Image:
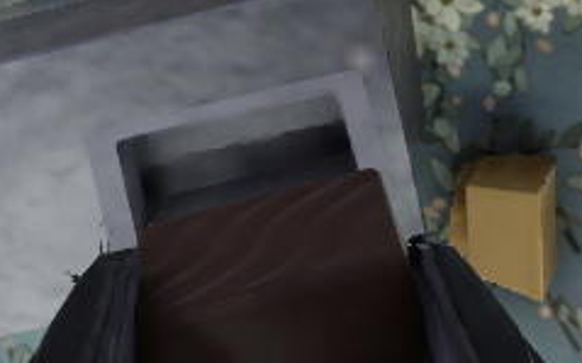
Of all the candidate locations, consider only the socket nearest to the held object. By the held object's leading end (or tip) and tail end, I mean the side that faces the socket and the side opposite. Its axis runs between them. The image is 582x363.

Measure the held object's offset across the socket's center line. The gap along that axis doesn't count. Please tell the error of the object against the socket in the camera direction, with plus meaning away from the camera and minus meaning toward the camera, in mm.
-3.0 mm
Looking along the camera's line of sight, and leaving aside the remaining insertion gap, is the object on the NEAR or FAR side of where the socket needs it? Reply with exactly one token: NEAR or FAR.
NEAR
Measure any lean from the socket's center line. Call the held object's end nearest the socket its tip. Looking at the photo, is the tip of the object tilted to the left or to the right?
To the right.
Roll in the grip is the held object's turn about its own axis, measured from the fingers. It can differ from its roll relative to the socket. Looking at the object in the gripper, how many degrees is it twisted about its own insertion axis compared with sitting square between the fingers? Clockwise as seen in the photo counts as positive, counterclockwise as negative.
-14°
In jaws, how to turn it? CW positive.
+14°
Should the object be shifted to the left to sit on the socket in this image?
Yes
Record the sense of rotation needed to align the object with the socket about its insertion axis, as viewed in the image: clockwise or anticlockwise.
clockwise
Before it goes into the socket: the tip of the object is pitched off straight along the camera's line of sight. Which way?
Away from the lens
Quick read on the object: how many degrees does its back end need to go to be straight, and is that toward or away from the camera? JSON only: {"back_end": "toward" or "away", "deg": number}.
{"back_end": "away", "deg": 3}
